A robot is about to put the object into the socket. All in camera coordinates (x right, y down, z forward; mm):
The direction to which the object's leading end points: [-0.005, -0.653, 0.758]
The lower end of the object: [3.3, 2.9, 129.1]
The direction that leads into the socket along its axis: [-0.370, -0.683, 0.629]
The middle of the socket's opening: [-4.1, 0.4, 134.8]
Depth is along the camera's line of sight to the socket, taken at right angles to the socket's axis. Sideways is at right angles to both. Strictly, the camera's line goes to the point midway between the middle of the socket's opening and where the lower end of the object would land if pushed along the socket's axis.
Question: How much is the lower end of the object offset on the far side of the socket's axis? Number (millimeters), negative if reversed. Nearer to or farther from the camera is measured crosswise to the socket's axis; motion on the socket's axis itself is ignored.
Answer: -0.9
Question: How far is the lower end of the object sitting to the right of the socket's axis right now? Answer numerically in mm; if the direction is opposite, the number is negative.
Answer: 5.3
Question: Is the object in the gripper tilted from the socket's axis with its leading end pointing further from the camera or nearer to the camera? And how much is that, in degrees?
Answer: Further, 13.5°
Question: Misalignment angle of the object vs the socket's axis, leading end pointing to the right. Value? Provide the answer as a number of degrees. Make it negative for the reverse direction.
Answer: 18.0
